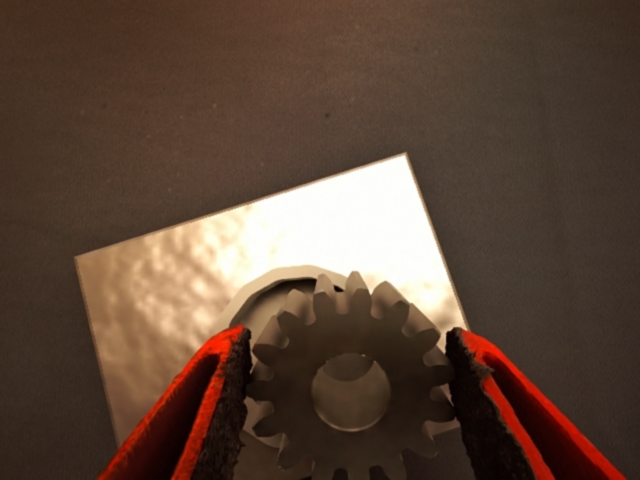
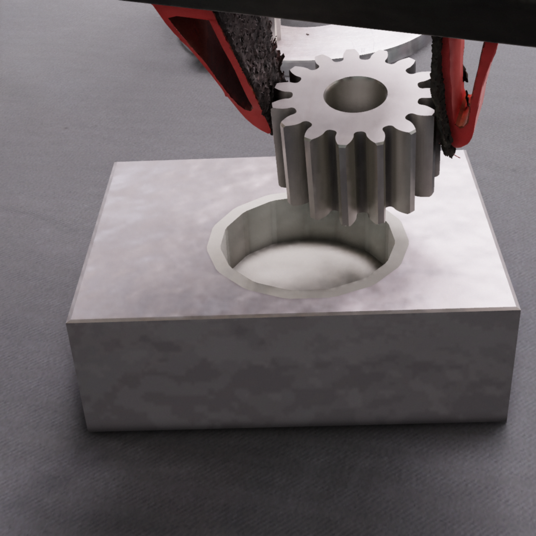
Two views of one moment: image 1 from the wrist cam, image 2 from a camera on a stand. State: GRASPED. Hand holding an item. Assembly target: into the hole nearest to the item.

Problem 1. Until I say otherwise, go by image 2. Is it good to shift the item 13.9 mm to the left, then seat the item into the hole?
No. Tilt the item's rear end 2° to the right and 10° further from the camera, pivoting on its leading end. Then make that move, and push it straight in.
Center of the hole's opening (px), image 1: (300, 355)
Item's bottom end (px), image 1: (345, 351)
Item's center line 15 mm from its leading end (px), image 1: (348, 373)
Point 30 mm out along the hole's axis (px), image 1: (290, 373)
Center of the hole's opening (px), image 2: (307, 239)
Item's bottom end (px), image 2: (358, 173)
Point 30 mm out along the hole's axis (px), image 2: (304, 142)
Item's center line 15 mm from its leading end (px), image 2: (356, 127)
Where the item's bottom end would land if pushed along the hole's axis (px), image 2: (357, 239)
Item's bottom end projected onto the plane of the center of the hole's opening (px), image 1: (344, 342)
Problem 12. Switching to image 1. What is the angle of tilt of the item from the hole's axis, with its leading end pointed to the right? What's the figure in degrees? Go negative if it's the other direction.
-1
